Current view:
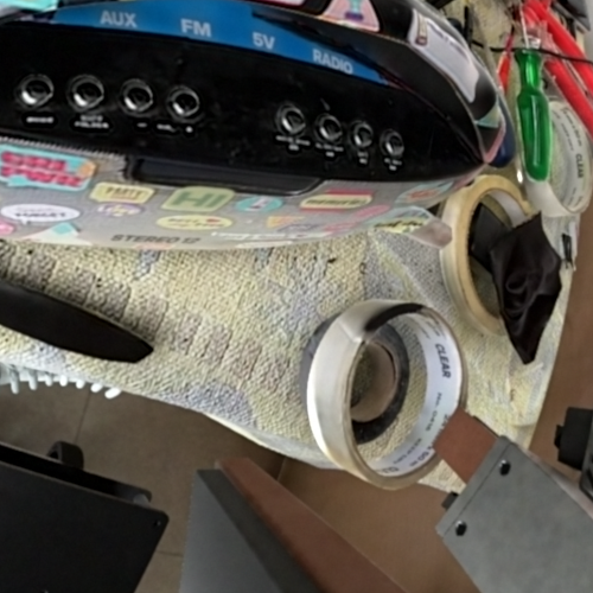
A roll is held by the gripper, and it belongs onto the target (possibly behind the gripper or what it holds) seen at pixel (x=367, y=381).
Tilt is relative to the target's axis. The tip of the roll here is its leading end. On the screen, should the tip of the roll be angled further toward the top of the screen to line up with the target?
Yes

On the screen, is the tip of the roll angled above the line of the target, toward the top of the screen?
No
